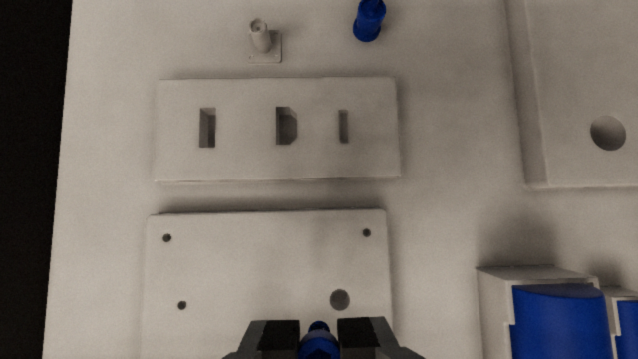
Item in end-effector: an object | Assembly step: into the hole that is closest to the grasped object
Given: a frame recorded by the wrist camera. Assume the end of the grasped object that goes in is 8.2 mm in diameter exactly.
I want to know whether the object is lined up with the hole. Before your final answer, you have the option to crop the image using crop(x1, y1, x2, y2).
crop(250, 249, 360, 359)
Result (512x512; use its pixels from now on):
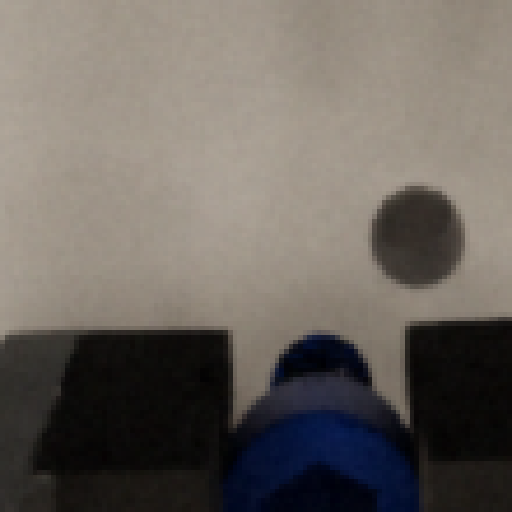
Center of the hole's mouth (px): (418, 236)
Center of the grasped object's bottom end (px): (321, 388)
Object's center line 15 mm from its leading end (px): (321, 456)
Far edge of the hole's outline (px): (426, 285)
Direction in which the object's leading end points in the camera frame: [0.00, 0.27, 0.96]
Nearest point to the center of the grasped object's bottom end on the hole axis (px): (440, 315)
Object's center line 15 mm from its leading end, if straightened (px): (325, 496)
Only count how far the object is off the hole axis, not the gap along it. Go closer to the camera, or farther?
Closer.
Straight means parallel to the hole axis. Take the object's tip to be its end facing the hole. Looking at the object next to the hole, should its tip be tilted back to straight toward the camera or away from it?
Its tip should be tilted back toward the camera.
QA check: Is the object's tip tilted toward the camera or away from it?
The tip is tilted 9° away from the camera.
